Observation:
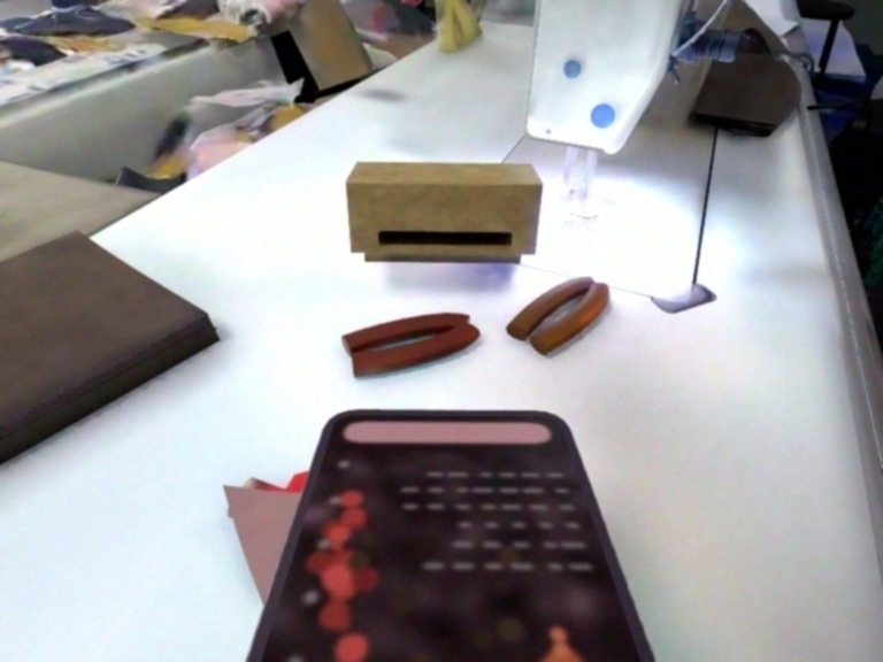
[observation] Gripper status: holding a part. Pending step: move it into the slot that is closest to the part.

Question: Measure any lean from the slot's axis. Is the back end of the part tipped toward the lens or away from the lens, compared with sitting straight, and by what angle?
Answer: Toward the lens, 4.7°

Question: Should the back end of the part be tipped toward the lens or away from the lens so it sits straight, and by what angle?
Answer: Away from the lens, 4.7°

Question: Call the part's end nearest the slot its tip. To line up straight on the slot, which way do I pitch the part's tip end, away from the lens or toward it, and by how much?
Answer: Toward the lens, 4.7°
